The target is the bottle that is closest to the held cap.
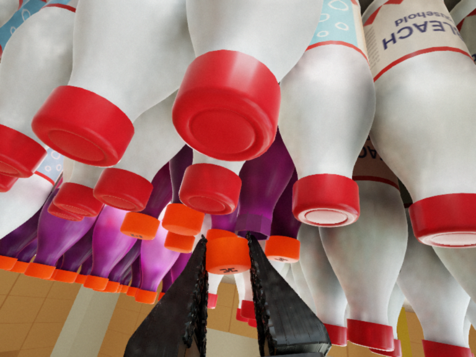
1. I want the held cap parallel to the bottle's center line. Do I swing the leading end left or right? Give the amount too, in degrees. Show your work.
Leading end at (227, 245)
10 mm back along its center line: (228, 260)
If it were straight, that would be at (224, 260)
The difference has a component of 3.5 px right
At about 1.56 px/mm, that's 3.5 / 1.56 = 2.2 mm
Its back end leans asin(2.2 / 10) = 13° that way, so its leading end points left
Answer: 13° right

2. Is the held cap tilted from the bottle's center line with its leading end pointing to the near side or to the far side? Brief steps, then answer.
If it were straight, the held cap would be seen about 78° from end-on
It's seen about 72° from end-on
Its back end leans 78 - 72 = 6° to the near side, so its leading end points to the far side
Answer: Far side

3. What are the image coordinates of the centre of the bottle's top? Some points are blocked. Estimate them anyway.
(252, 235)

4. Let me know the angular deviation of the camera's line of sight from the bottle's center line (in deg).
75

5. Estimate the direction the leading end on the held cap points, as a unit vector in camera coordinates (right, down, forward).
[-0.07, -0.83, 0.56]

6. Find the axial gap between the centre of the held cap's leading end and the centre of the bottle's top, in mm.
8.8

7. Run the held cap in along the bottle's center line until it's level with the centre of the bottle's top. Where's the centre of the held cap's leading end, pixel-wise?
(230, 232)

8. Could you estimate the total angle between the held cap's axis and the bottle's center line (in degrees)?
14
